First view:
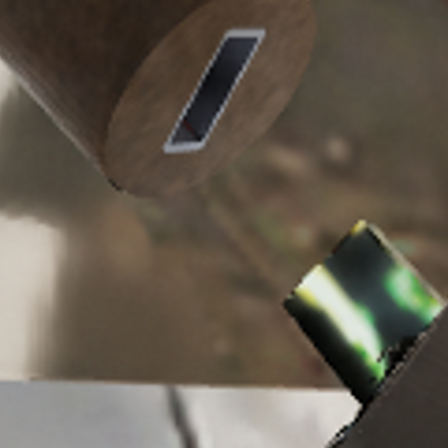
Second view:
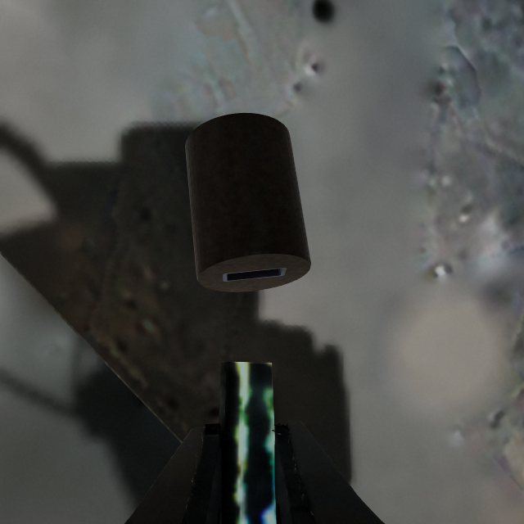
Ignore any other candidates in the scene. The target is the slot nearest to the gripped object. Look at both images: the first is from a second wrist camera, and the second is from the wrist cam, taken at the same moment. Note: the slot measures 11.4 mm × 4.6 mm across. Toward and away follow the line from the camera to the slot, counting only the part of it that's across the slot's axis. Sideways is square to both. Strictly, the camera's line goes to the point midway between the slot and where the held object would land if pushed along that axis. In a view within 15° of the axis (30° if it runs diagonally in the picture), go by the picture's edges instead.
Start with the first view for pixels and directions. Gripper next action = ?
Tilt the gripped object's back end 4° to the right and 6° nearer to the camera, pivoting on its leading end. Roll it 20° anticlockwise, as seen from its back end. Shift the gripped object 3.4 mm to the right and 1.6 mm nearer to the camera. Then slide it straight in.
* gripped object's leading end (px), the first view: (327, 263)
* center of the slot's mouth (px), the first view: (214, 90)
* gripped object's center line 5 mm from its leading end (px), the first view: (368, 311)
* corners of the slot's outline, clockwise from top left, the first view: (226, 37), (260, 37), (202, 142), (168, 144)
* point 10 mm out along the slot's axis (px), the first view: (288, 164)
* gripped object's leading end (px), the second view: (246, 362)
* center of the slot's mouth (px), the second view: (254, 274)
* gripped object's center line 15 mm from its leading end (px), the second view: (246, 444)
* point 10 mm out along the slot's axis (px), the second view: (260, 321)
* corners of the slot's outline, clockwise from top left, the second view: (227, 273), (282, 268), (280, 275), (227, 280)
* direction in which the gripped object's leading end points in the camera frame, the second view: [-0.01, -0.96, 0.29]
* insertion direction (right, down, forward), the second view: [-0.12, -0.93, 0.34]
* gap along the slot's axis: 17.8 mm
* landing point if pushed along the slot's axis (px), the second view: (236, 276)
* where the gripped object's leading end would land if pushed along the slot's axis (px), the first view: (193, 125)
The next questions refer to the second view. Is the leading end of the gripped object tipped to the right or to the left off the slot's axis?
right
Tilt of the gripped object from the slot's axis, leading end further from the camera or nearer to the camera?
nearer
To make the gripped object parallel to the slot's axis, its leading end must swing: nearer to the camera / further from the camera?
further
